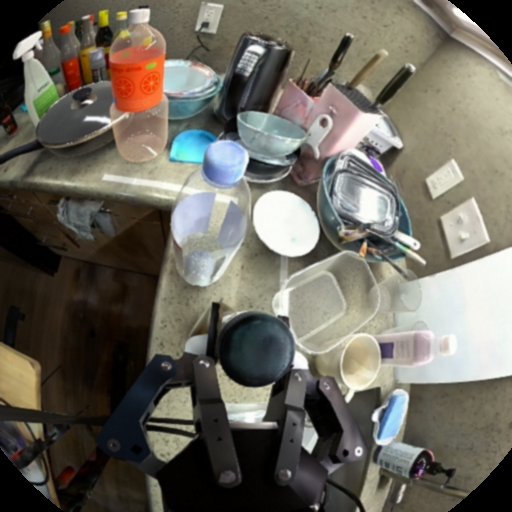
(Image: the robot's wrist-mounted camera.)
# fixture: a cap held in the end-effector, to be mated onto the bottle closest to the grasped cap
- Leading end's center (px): x=252, y=345
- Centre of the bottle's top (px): x=247, y=336
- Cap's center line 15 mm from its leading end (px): x=259, y=353
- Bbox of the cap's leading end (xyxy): [217, 310, 286, 378]
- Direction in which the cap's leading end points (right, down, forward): [-0.24, 0.12, 0.96]
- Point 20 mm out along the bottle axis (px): x=256, y=336
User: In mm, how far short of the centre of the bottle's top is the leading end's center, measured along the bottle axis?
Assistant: Unclear from nearly end-on: probably 20 to 36 mm. A look from the side would help.
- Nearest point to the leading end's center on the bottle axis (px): x=257, y=336
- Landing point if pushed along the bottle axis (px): x=243, y=343
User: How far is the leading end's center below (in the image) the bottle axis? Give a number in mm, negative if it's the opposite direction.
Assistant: 5.1
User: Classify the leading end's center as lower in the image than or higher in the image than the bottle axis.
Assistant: Lower
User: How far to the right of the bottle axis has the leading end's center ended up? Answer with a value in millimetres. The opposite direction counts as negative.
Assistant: -2.8
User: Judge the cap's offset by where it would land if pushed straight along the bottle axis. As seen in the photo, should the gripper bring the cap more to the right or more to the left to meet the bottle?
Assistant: It should bring it more to the right.
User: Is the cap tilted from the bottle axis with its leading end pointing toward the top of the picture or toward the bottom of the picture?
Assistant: Up
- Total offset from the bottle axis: 5.8 mm
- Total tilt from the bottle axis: 13°
